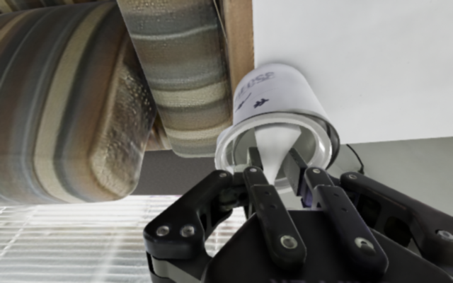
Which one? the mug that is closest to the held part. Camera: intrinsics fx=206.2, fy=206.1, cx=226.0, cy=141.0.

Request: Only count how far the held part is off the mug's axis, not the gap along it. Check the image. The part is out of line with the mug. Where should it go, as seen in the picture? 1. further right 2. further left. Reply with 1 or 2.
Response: 1

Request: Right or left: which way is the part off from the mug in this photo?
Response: It's off to the left.

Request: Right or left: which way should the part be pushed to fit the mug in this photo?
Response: It should be pushed to the right.

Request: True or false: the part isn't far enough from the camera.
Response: True

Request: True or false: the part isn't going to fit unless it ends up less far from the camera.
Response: False

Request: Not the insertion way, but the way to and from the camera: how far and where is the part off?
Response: 9 mm too close to the camera
